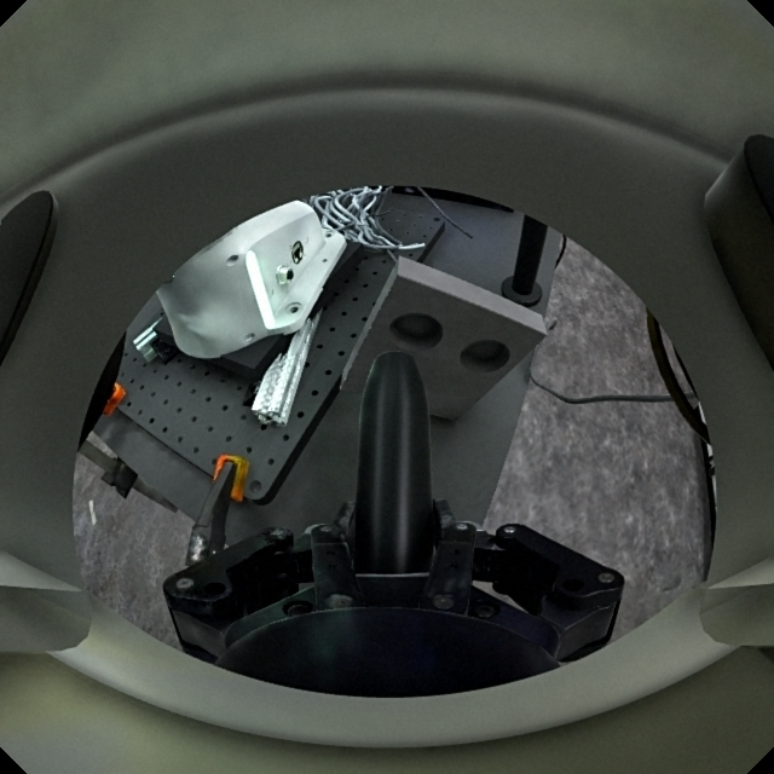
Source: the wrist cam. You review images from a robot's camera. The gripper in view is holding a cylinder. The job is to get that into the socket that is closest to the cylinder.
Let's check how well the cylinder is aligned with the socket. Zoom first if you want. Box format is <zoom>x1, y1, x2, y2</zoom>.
<zoom>230, 260, 610, 640</zoom>
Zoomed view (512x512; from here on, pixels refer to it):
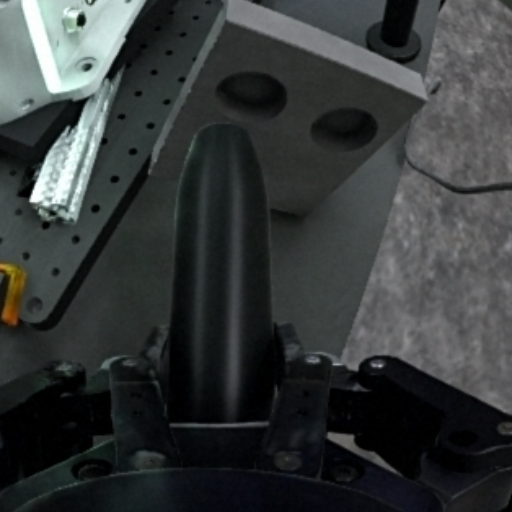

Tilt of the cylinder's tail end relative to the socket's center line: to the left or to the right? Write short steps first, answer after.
Leading end at (222, 136)
50 mm back along its center line: (222, 241)
If it were straight, that would be at (214, 235)
The difference has a component of 7.8 px to the right
At about 2.53 px/mm, that's 7.8 / 2.53 = 3.1 mm
Its tail end leans asin(3.1 / 50) = 4° that way, so its leading end points to the left
=> Right

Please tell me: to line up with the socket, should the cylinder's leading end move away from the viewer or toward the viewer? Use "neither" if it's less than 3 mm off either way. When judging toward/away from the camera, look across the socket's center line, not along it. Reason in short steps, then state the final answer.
Leading end at (222, 136), socket at (250, 98)
Gap along the axis ≈ 25.3 mm
Pushed straight in, it lands at (225, 96)
Its miss has a component of 0.7 px toward the viewer
Scale that way ≈ 1.45 px/mm
Offset = 0.7 / 1.45 = 0.5 mm
=> neither

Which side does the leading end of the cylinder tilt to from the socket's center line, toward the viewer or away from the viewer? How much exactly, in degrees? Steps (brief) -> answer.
Leading end at (222, 136)
50 mm back along its center line: (222, 241)
If it were straight, that would be at (214, 235)
The difference has a component of 6.5 px away from the viewer
At about 1.18 px/mm, that's 6.5 / 1.18 = 5.5 mm
Its tail end leans asin(5.5 / 50) = 6° that way, so its leading end points toward the viewer
=> 6 degrees toward

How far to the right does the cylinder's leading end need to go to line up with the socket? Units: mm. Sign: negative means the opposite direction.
11.9

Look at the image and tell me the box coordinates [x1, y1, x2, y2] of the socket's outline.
[213, 71, 287, 122]

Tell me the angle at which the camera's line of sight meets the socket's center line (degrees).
46

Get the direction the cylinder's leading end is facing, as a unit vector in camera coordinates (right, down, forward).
[0.01, -0.87, 0.49]

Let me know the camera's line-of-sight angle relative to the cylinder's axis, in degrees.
57

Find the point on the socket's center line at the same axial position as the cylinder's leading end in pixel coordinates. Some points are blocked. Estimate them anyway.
(249, 138)

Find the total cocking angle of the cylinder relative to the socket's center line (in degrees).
7
